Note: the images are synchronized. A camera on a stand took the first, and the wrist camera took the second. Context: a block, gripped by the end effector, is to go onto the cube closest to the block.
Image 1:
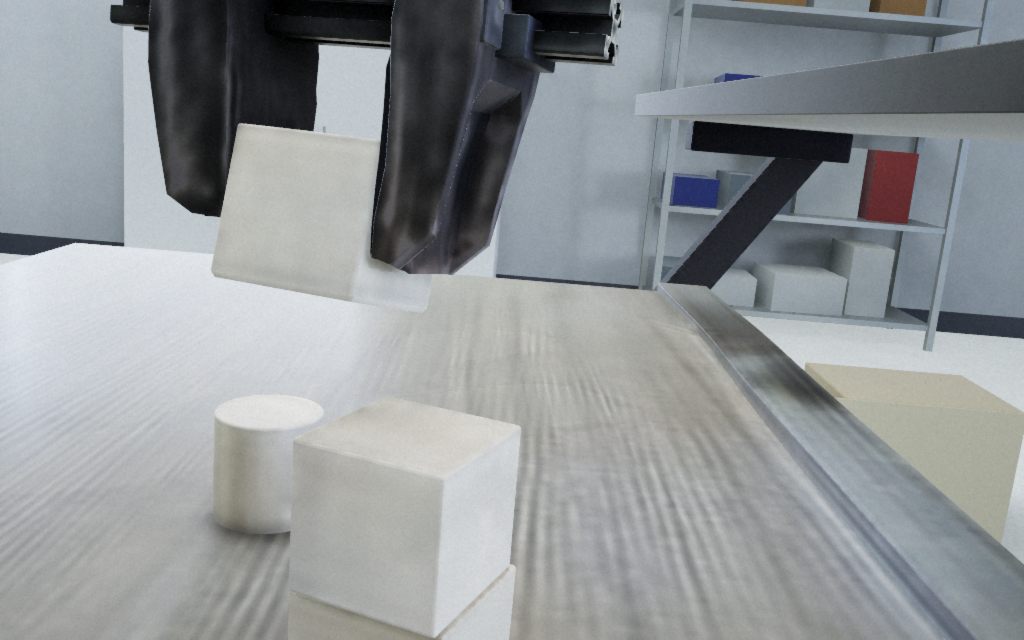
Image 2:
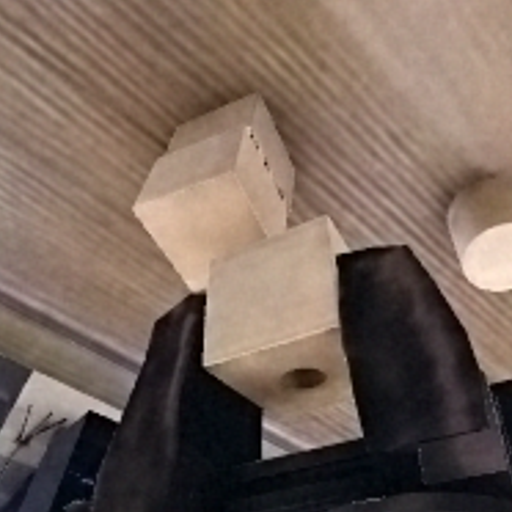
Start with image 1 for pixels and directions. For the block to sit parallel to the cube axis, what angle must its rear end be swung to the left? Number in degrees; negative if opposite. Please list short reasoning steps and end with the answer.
Leading end at (323, 295)
20 mm back along its center line: (342, 189)
If it were straight, that would be at (328, 187)
The difference has a component of 14.0 px to the right
At about 5.56 px/mm, that's 14.0 / 5.56 = 2.5 mm
Its rear end leans asin(2.5 / 20) = 7° that way, so its leading end points to the left
=> 7
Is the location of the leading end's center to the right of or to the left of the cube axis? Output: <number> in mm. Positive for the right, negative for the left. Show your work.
Leading end at (323, 295), cube at (412, 430)
Gap along the axis ≈ 19.9 mm
Pushed straight on, it lands at (319, 398)
Its miss has a component of 94.2 px to the left
Scale that way ≈ 5.54 px/mm
Offset = 94.2 / 5.54 = 17.0 mm
=> -17.0
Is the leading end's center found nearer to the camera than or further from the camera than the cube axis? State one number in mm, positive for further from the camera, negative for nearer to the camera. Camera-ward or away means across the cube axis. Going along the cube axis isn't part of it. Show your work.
Image 1: leading end at (323, 295), cube at (412, 430)
Image 2: leading end at (295, 274), cube at (210, 238)
Let g be the gap along the axis, d the offset away from image 1's camera, and s the offset to the right in image 1
s ≈ -17.0 mm
In image 1 it looks 23.9 mm out along the axis: 0.94 g + 0.33 d + 0.02 s = 23.9
In image 2 it looks 20.8 mm across the axis (right is positive): 0.96 d - 0.28 s = 20.8
Solving: g = 19.9 mm, d = 16.7 mm
=> 16.7
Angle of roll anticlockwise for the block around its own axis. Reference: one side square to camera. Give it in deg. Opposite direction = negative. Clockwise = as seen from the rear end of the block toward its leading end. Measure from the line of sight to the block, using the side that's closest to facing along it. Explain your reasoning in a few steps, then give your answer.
Across its leading end, its midline runs from (257, 283) to (393, 308)
Square to the camera, that would run from (243, 281) to (401, 309)
So it's rolled about 31° clockwise
=> -31
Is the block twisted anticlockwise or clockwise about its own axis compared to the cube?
Anticlockwise
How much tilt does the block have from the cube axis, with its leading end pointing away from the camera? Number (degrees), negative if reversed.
-11
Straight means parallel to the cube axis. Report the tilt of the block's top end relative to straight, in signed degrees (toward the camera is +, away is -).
-11°
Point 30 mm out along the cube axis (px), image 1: (423, 261)
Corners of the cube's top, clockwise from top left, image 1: (289, 437), (386, 394), (524, 424), (445, 476)
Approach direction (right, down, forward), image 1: [-0.08, 0.97, 0.21]
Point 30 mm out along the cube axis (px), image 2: (189, 315)
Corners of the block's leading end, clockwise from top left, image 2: (205, 257), (327, 211), (375, 290), (272, 323)
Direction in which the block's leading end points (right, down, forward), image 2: [-0.08, -0.83, 0.55]
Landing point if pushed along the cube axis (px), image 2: (298, 227)
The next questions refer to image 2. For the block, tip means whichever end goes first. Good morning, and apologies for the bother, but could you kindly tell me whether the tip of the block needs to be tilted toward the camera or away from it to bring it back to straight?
Away
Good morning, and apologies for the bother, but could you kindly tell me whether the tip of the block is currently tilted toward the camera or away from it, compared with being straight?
Toward
